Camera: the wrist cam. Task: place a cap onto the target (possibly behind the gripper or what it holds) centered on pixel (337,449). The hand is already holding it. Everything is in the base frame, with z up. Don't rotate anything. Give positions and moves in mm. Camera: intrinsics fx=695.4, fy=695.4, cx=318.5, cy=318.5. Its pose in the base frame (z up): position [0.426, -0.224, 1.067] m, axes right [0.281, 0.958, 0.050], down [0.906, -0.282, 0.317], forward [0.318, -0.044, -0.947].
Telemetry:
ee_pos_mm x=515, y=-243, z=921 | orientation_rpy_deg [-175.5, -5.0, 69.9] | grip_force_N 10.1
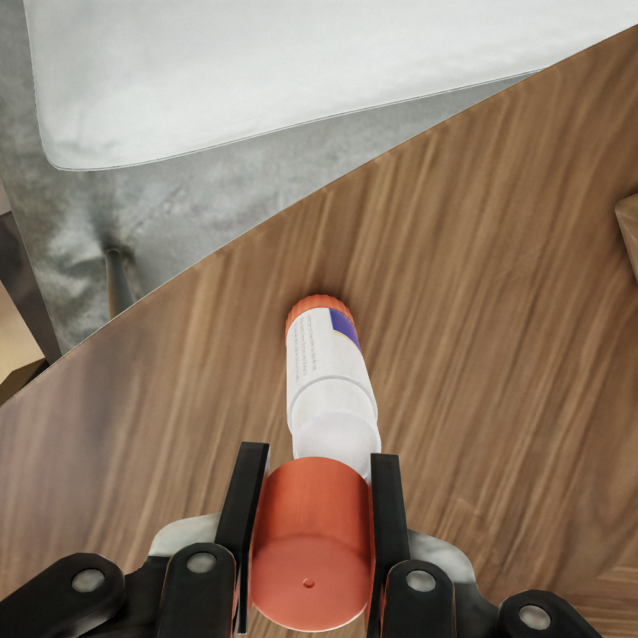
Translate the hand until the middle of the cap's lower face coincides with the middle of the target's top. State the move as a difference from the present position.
x=-2, y=7, z=-19
